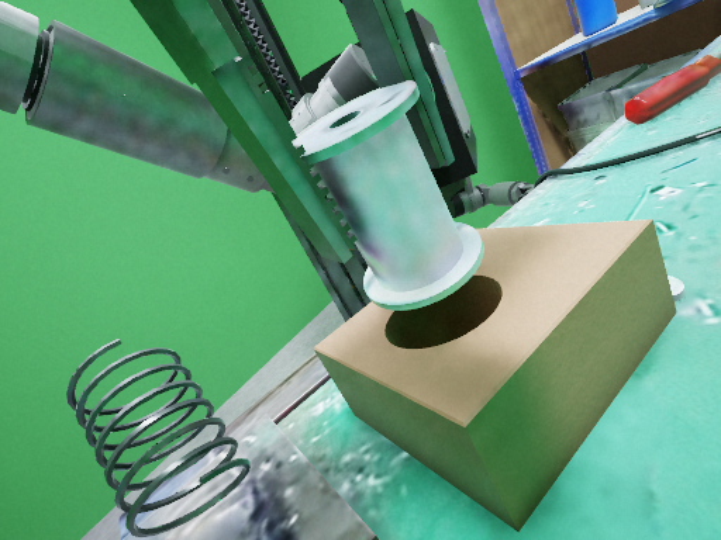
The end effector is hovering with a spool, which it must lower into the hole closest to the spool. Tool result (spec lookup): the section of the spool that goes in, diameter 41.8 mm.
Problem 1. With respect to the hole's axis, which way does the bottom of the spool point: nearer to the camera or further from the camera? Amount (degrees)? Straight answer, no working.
Further, 12°
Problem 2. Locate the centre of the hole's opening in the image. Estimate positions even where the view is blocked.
[440, 308]
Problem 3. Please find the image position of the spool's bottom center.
[422, 265]
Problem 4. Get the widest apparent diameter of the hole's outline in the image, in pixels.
126 px
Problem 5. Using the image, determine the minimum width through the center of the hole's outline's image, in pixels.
59 px
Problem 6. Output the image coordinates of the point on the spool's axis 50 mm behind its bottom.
[352, 131]
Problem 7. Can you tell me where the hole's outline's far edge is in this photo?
[429, 285]
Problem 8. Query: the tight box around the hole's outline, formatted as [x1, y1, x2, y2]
[384, 274, 502, 349]
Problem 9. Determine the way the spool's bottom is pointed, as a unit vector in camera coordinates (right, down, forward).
[0.46, 0.74, 0.49]
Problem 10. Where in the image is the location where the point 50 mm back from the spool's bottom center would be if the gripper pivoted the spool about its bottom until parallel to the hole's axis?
[355, 125]
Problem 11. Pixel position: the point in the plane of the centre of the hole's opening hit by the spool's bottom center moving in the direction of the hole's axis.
[442, 307]
